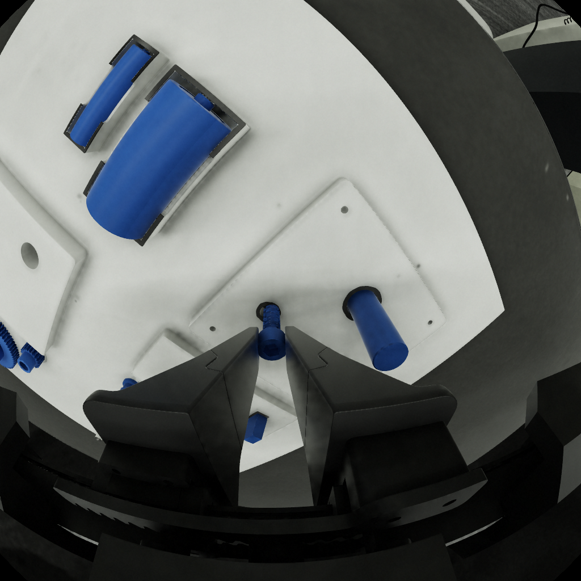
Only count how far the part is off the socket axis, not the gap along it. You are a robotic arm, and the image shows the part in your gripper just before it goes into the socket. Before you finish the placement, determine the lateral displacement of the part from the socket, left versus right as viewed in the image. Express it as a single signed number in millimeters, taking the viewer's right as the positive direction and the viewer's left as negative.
+1.6 mm
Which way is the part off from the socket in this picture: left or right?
right
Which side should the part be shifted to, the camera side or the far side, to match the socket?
The far side, 2.1 mm.
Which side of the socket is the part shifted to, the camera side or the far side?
The camera side, 2.1 mm.
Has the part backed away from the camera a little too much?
No
